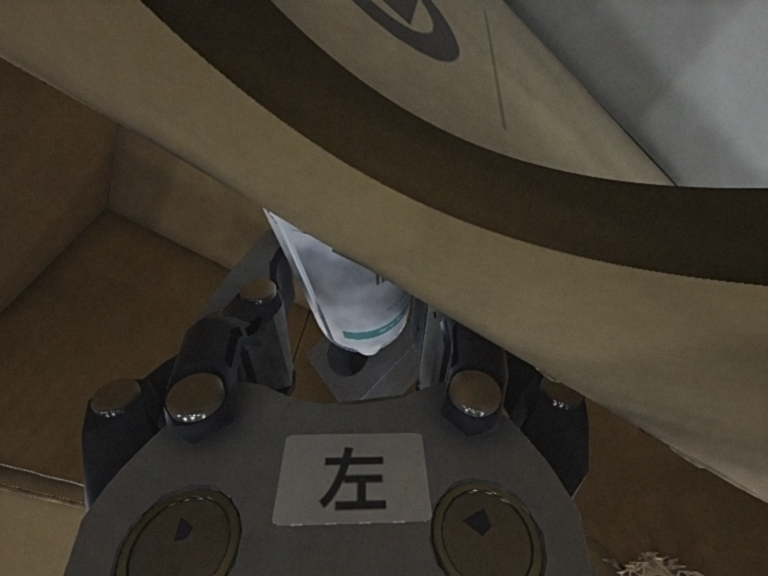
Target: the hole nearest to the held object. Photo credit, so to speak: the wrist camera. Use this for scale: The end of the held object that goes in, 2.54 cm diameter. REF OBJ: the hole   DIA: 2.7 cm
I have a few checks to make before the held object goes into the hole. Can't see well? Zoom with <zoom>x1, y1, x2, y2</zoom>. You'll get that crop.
<zoom>160, 150, 470, 460</zoom>
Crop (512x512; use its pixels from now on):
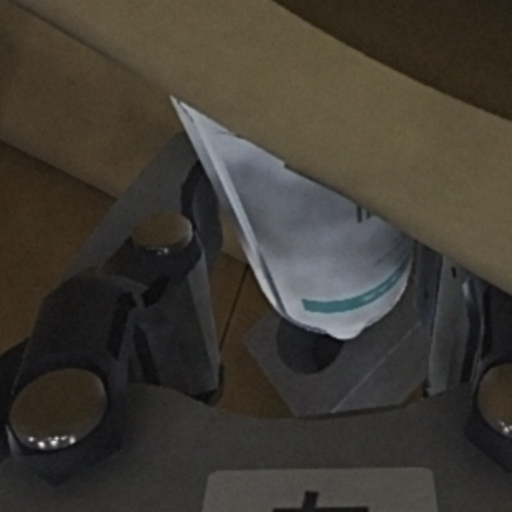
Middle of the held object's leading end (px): [344, 318]
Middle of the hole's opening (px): [310, 334]
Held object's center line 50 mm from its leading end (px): [335, 259]
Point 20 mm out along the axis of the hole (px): [280, 322]
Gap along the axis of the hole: 0.6 cm
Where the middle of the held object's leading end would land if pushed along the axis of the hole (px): [352, 322]
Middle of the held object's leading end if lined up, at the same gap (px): [301, 331]
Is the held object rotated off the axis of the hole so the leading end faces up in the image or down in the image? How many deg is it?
Down, 13°
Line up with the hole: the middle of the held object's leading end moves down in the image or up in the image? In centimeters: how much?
Down, 1.0 cm
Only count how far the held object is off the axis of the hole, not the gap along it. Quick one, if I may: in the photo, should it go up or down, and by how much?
Down, 10 mm
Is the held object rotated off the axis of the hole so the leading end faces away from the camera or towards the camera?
Away
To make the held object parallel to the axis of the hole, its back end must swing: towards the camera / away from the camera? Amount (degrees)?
Away, 19°
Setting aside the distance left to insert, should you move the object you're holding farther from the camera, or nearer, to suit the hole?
Farther
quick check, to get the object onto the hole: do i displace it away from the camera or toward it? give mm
away from the camera, 13 mm
